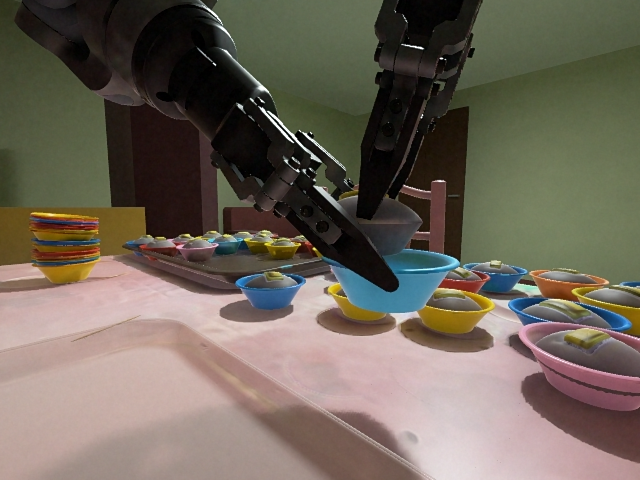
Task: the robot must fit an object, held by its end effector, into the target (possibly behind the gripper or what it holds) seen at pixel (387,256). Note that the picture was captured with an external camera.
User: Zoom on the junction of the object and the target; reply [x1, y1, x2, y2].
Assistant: [260, 70, 550, 360]
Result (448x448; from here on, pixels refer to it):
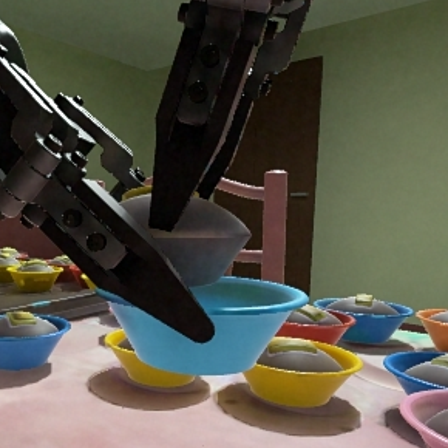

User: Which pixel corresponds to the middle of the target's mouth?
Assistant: [197, 288]

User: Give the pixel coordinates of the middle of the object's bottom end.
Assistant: [162, 280]

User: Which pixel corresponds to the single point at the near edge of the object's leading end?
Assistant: [160, 289]

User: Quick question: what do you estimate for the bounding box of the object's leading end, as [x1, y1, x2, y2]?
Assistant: [108, 273, 219, 289]

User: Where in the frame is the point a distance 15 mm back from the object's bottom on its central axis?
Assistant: [163, 241]

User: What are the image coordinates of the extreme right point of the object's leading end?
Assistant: [219, 282]

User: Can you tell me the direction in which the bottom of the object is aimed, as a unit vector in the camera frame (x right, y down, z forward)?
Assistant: [-0.01, 0.99, 0.11]

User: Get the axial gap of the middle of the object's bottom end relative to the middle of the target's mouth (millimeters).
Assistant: 2.3 mm

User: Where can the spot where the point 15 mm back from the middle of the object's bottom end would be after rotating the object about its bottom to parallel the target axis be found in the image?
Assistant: [163, 241]

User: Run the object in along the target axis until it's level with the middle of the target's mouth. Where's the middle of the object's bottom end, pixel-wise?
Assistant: [162, 286]

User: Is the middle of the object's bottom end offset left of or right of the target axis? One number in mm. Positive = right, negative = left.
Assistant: -13.0

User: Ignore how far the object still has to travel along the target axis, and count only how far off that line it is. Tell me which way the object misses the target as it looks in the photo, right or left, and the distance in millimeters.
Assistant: Left, 13.0 millimeters

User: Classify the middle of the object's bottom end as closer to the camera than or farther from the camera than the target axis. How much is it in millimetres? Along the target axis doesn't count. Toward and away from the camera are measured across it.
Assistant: Can't tell exactly from this view: probably between 0.0 mm and 15.0 mm farther. A closer look or another angle would help.

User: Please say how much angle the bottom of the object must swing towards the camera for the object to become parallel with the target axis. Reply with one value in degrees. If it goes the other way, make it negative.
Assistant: -0.4
